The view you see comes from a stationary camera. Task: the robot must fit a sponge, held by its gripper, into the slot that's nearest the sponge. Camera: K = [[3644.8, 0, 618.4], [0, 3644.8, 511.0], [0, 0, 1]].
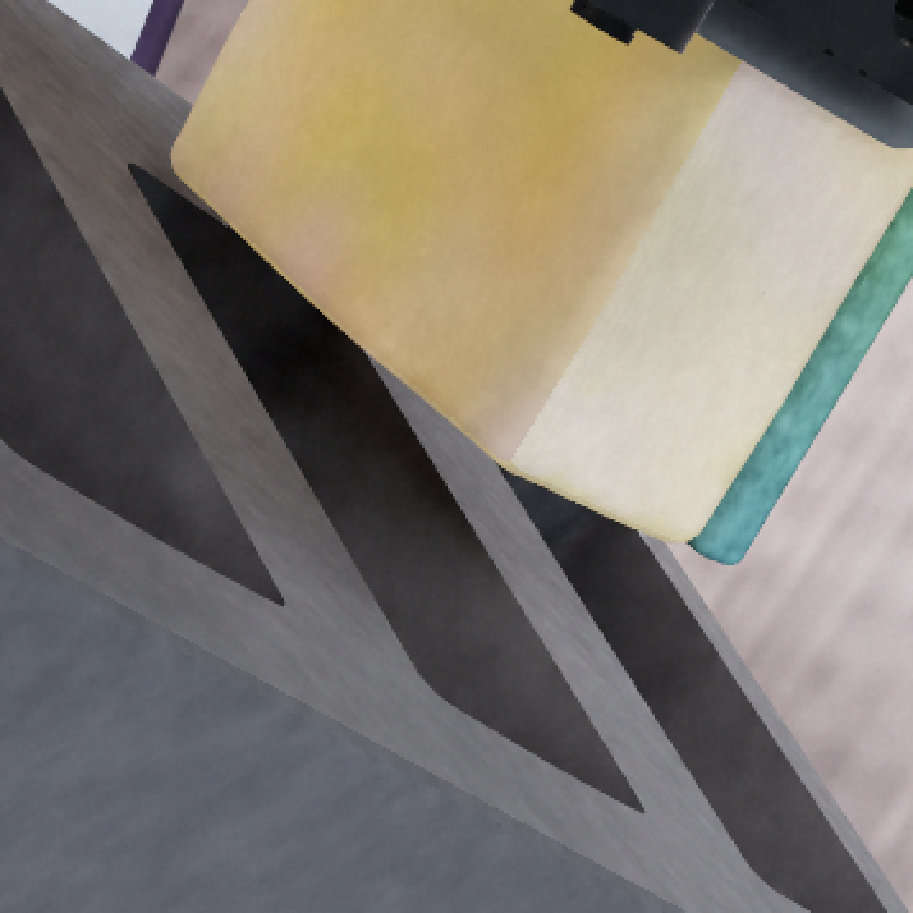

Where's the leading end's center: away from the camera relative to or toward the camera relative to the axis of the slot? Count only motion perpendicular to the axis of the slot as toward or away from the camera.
Away
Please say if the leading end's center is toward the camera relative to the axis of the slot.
No
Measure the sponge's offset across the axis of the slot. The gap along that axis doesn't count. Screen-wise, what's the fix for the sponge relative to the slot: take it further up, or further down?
Take it further down on the screen.
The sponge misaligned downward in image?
No
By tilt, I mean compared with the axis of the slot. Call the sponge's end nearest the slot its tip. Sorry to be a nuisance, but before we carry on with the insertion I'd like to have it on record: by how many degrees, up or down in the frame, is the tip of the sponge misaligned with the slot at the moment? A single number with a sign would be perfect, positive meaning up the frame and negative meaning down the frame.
-16.5°
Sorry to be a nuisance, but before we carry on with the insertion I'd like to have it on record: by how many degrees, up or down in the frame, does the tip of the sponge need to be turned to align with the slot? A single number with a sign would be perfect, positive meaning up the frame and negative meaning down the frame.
+16.5°
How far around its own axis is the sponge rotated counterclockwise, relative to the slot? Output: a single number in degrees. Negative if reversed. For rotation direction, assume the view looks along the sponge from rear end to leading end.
-5.6
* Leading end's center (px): [427, 362]
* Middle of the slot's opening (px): [376, 475]
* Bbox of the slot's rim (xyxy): [116, 150, 653, 822]
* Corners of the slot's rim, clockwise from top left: [116, 150], [333, 299], [653, 822], [429, 694]
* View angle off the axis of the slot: 76.3°
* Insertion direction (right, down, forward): [-0.72, 0.66, 0.20]
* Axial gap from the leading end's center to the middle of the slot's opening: 10.4 mm
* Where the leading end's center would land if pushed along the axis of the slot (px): [347, 437]
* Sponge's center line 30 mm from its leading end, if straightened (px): [665, 139]
